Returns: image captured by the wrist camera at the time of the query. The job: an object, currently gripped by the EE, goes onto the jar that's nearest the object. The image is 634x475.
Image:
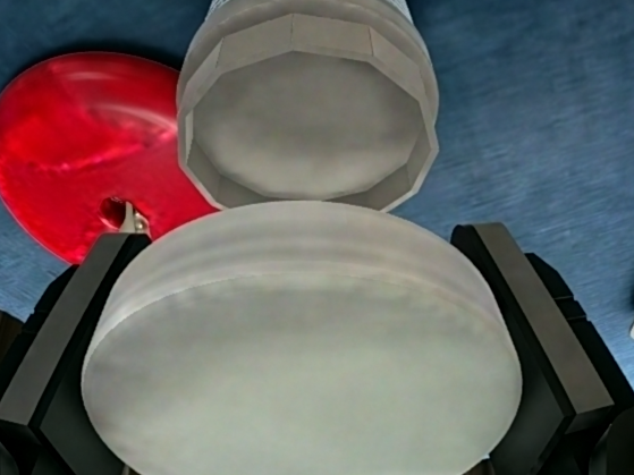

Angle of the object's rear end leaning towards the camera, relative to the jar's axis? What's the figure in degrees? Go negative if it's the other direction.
18
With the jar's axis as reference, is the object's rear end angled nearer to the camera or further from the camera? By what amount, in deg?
18 degrees nearer
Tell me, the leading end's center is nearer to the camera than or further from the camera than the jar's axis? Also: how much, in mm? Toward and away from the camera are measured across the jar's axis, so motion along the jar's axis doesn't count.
0.3 mm further
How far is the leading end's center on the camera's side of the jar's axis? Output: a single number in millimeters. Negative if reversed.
-0.3
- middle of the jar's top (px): (305,155)
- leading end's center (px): (301,369)
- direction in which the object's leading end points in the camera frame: [-0.04, -0.60, 0.80]
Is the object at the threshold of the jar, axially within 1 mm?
no
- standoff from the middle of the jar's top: 38.4 mm
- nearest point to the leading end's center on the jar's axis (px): (303,369)
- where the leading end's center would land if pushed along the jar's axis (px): (304,156)
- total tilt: 18 degrees
